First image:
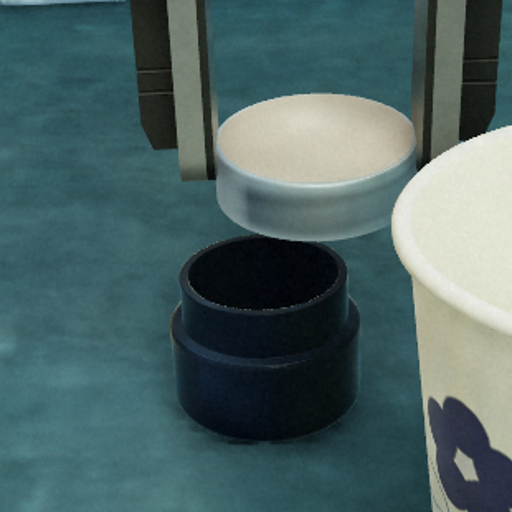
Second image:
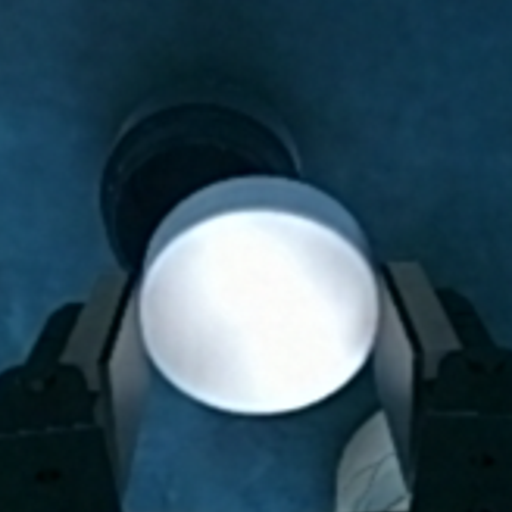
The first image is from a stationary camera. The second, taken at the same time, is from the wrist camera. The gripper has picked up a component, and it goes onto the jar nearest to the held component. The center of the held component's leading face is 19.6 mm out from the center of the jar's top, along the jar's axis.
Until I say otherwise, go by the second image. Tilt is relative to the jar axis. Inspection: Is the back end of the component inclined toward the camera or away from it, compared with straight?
The back end is inclined 4° away from the camera.

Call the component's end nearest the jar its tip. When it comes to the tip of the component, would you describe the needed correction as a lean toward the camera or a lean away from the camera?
Away

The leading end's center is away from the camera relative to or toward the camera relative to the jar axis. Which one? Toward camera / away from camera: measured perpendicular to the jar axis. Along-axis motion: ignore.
Away

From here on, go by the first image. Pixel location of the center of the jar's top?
[263, 271]

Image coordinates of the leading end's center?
[315, 190]

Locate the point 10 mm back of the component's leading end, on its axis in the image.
[315, 145]

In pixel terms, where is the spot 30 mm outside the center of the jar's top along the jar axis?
[257, 138]

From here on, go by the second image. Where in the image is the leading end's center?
[258, 281]

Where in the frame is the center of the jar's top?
[197, 224]

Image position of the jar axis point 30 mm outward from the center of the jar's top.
[188, 295]

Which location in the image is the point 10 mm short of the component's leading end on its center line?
[259, 311]

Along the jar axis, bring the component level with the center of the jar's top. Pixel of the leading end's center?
[257, 236]

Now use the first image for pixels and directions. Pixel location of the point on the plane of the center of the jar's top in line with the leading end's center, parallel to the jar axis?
[317, 276]

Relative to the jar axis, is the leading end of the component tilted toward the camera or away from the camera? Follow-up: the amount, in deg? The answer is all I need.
Away, 4°

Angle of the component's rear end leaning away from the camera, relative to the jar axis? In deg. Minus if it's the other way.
-4
